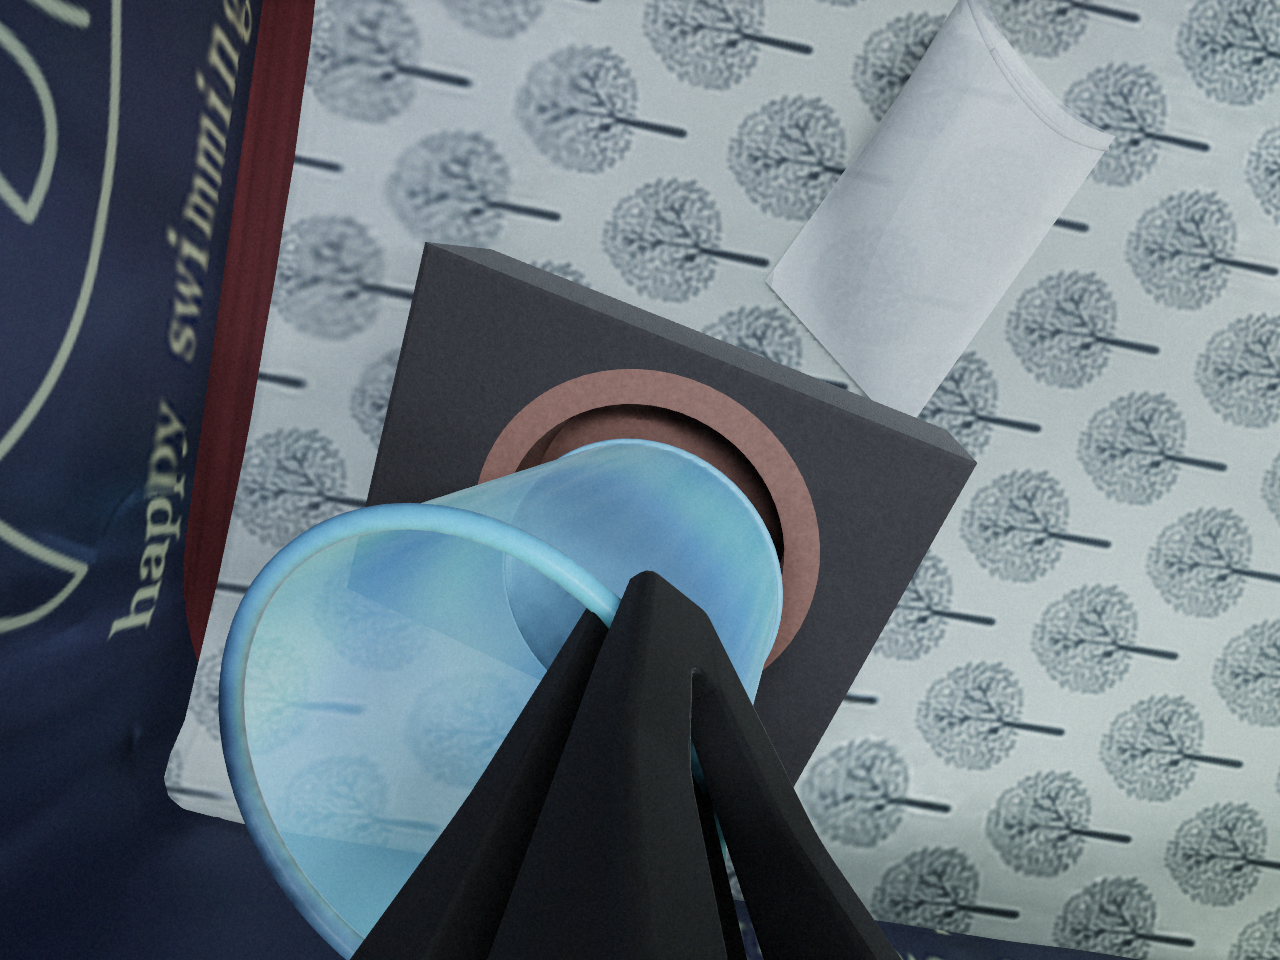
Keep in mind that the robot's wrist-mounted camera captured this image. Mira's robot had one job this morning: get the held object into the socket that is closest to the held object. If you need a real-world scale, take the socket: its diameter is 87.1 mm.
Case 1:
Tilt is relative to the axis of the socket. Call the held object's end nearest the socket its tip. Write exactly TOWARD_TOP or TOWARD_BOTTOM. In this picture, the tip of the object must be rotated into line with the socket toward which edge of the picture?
TOWARD_TOP
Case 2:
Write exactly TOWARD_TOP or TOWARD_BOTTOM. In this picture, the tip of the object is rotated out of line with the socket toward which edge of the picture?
TOWARD_BOTTOM
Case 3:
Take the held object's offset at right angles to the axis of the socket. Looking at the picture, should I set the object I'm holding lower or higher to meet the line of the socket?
higher
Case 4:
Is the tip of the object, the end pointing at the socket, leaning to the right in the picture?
Yes
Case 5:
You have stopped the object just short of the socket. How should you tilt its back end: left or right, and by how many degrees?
Right, 4°
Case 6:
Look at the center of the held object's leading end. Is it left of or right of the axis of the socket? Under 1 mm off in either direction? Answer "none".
Right
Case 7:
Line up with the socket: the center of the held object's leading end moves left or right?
Left
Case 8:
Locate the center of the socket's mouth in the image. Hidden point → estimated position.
(636, 547)
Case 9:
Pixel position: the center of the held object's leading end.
(635, 583)
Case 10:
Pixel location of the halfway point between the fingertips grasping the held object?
(649, 602)
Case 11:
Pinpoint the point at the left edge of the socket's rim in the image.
(502, 535)
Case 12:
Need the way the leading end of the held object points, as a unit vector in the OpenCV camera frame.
[0.31, -0.19, 0.93]
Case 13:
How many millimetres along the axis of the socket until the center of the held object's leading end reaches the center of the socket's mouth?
9.3 mm
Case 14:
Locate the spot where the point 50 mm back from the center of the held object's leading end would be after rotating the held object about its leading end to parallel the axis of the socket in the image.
(580, 676)
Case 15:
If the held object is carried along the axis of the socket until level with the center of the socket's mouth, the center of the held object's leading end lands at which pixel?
(642, 570)
